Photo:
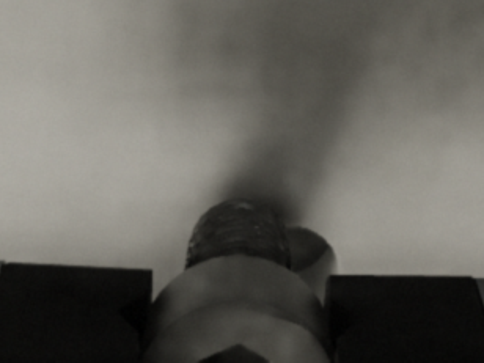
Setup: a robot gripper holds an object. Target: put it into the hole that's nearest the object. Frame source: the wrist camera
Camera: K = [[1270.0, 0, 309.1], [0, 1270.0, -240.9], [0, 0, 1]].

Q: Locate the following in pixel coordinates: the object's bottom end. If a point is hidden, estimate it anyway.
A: (239,247)
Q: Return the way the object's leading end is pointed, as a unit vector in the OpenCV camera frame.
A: [-0.04, 0.04, 1.00]
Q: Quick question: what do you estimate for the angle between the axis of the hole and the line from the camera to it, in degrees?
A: 26
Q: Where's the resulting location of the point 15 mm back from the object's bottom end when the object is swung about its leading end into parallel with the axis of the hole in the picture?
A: (236,344)
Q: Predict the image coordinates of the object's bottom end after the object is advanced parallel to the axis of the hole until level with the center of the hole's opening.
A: (239,231)
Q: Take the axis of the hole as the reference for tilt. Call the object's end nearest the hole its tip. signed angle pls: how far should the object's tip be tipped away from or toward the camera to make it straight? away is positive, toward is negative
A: -7°
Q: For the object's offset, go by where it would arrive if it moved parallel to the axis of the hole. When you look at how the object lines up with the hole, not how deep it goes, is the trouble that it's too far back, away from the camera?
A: No
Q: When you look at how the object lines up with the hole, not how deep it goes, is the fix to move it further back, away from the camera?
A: Yes
